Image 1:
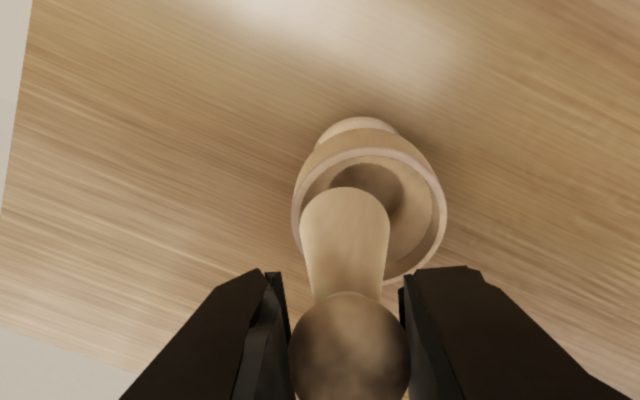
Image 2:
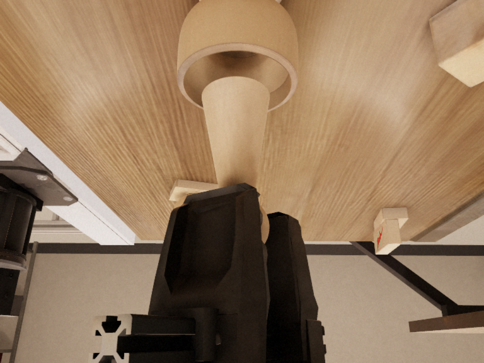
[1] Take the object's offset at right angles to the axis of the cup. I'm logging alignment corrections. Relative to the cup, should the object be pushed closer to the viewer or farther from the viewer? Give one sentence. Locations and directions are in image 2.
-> It should be pushed farther from the viewer.
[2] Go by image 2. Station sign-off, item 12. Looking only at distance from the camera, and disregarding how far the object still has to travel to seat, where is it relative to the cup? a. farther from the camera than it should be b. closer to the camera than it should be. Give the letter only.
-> b
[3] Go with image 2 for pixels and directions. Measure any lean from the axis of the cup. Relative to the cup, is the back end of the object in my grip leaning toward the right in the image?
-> Yes
